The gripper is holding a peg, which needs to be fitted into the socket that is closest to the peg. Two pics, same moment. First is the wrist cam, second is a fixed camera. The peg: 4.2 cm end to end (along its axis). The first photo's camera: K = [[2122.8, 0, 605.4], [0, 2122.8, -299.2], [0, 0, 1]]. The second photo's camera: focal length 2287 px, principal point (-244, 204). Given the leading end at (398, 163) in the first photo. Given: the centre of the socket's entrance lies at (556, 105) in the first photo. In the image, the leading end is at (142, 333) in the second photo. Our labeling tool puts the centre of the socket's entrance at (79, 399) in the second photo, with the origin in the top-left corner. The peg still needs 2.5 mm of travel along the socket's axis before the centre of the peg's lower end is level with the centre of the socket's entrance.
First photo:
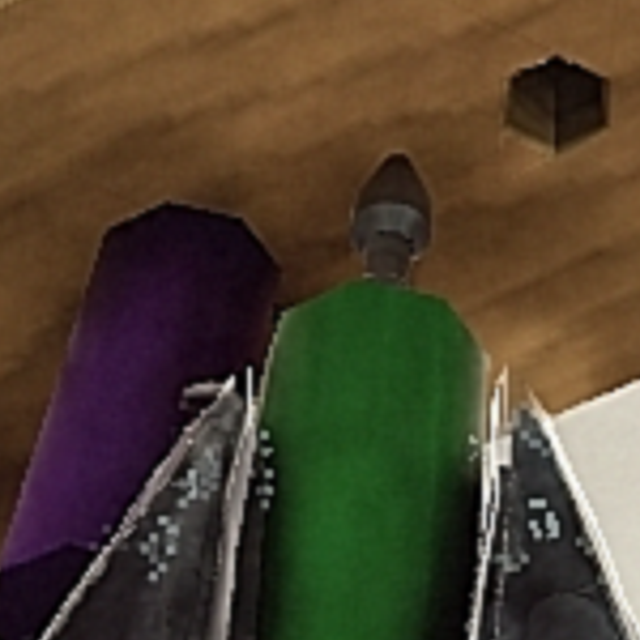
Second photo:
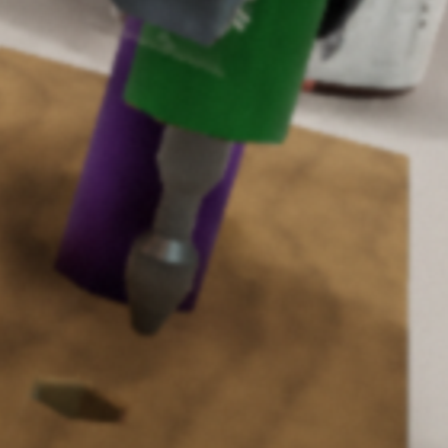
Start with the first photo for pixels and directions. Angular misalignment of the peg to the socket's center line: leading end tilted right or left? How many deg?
1° right

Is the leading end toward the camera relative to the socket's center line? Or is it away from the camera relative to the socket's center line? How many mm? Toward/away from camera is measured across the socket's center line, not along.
3 mm away

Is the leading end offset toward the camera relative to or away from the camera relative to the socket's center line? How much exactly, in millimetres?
3 mm away

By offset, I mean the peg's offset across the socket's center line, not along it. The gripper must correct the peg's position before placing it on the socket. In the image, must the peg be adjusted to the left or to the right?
To the right

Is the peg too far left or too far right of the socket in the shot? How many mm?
Left, 9 mm
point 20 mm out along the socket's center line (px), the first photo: (558, 349)
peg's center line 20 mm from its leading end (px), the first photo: (369, 420)
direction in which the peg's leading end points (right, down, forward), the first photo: [-0.01, -0.45, 0.89]
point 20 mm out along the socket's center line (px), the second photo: (157, 116)
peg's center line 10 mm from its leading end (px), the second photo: (181, 199)
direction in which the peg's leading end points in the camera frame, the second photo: [-0.21, 0.93, 0.30]
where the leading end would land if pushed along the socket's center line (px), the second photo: (133, 366)
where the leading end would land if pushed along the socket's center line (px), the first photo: (400, 136)

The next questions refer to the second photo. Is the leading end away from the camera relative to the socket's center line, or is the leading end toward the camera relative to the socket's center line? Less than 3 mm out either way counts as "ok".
away

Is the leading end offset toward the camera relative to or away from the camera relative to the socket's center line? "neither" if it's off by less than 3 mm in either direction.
away
